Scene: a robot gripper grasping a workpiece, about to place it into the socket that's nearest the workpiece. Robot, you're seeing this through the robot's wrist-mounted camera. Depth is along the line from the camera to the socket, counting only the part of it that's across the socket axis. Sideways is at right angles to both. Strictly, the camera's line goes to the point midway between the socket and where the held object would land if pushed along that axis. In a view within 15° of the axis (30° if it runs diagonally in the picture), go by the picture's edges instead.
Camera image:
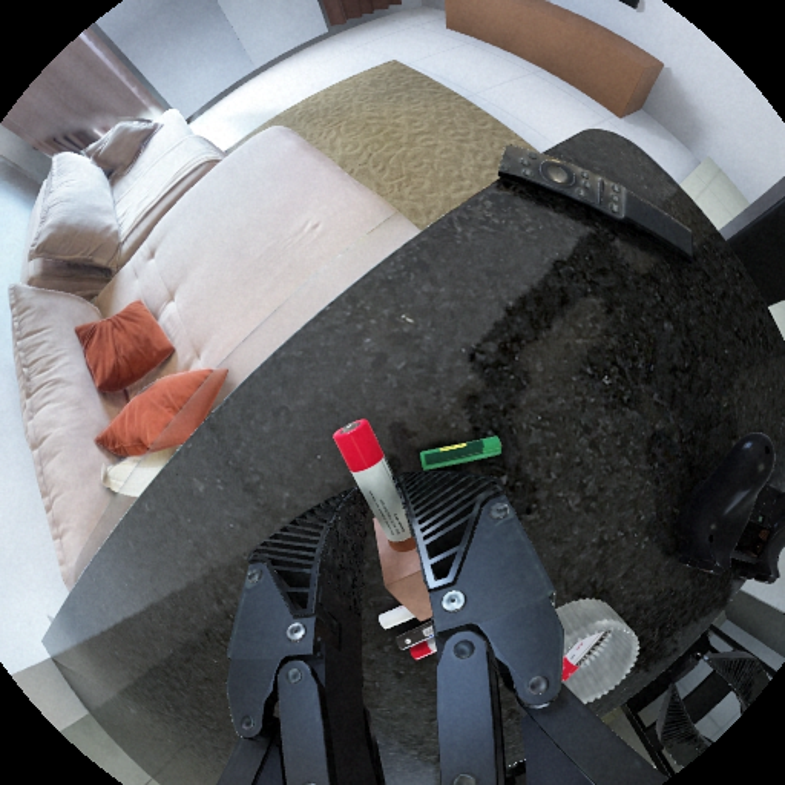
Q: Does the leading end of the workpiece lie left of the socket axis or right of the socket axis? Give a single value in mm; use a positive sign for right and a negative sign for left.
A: -2

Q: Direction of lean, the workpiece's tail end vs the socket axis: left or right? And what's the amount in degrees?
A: right, 6 degrees

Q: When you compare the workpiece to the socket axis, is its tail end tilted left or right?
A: right

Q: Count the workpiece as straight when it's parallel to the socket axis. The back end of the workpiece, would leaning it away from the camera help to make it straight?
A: No

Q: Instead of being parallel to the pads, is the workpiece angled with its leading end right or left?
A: right

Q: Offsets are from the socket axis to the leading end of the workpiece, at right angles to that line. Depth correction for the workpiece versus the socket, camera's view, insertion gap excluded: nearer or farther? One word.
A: nearer

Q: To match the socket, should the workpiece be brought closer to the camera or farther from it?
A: Closer

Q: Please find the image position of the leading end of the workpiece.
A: (402, 530)

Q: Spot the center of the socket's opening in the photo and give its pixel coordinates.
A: (409, 533)

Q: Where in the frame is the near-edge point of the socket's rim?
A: (419, 546)

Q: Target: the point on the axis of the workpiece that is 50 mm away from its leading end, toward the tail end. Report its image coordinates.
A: (348, 425)

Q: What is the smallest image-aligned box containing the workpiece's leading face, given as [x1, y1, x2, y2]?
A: [387, 520, 418, 542]

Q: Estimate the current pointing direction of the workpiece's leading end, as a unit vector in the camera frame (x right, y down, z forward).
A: [0.40, 0.90, 0.18]

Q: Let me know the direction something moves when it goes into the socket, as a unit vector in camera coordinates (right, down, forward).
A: [0.45, 0.83, 0.34]

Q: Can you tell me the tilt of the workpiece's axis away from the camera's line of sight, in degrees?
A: 57 degrees

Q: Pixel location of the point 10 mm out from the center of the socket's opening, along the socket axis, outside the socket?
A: (398, 517)

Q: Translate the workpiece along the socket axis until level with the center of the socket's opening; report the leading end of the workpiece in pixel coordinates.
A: (404, 533)

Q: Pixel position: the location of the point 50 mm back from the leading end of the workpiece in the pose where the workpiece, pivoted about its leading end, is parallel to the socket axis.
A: (338, 438)
